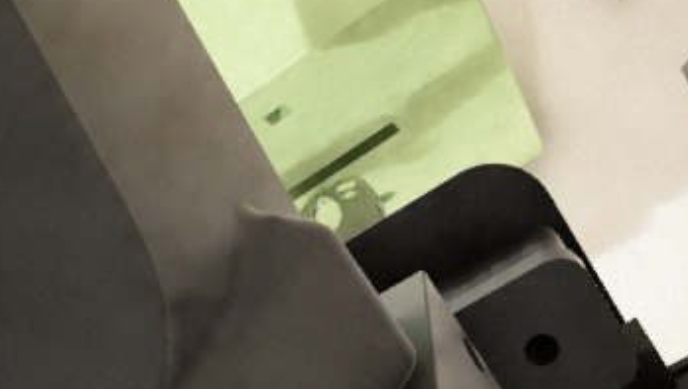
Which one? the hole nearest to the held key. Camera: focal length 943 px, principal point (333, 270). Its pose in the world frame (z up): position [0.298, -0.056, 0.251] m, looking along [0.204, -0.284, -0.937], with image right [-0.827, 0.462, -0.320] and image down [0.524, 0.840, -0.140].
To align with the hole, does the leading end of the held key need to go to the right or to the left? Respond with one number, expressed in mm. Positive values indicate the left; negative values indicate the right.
-7.3

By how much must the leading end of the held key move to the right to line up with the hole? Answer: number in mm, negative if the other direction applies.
7.3

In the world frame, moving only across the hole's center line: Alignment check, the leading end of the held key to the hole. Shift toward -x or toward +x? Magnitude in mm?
-x, 6.3 mm

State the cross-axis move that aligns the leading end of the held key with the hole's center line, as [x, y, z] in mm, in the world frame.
[-6.3, 0.0, -6.2]

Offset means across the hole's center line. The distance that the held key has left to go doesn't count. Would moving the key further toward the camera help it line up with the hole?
No

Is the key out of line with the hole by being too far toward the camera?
Yes

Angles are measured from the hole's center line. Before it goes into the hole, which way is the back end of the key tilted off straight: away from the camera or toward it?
The back end is tilted 2° toward the camera.

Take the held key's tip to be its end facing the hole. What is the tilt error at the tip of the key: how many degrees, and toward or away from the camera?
2° away from the camera

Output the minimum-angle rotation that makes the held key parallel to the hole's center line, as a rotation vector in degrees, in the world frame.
[-2, 0, 2]

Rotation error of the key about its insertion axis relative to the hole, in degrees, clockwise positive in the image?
-15

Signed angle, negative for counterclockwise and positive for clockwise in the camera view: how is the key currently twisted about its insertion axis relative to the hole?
-15°
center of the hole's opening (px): (339, 163)
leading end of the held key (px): (315, 194)
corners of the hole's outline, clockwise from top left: (278, 197), (392, 121), (400, 130), (289, 203)
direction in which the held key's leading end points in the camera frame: [-0.42, -0.85, 0.31]
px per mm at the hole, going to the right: 4.9
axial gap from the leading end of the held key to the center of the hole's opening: 5.0 mm
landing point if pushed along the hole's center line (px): (303, 173)
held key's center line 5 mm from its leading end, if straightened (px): (326, 215)
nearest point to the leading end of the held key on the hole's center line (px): (351, 184)
